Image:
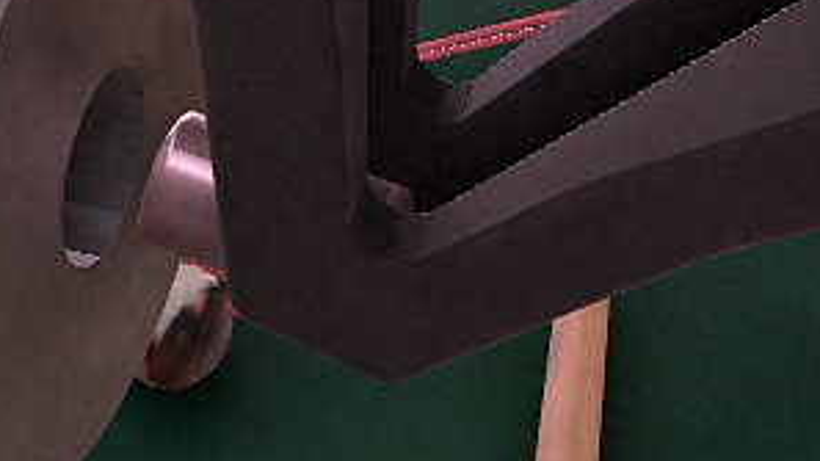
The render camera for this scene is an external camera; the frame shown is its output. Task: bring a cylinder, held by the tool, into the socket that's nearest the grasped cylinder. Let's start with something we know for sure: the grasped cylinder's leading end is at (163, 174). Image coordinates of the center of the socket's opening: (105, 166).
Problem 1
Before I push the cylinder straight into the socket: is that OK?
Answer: Not yet. Swing the cylinder's rear end 7° up in the image and 6° toward the camera, pivoting on its leading end. Shift the cylinder 4 mm toward the camera. Then push it straight in.
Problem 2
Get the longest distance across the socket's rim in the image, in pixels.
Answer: 209
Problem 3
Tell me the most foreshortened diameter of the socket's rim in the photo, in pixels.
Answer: 70
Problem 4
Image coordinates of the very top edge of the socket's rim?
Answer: (129, 64)
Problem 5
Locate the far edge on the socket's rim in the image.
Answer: (137, 173)
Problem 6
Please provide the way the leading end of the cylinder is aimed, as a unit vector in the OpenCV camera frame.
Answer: [-0.94, -0.34, 0.00]
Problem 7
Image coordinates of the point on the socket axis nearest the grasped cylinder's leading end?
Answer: (146, 176)
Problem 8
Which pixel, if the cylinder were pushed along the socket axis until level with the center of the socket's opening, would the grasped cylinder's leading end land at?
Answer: (123, 165)
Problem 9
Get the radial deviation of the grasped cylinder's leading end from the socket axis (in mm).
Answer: 4
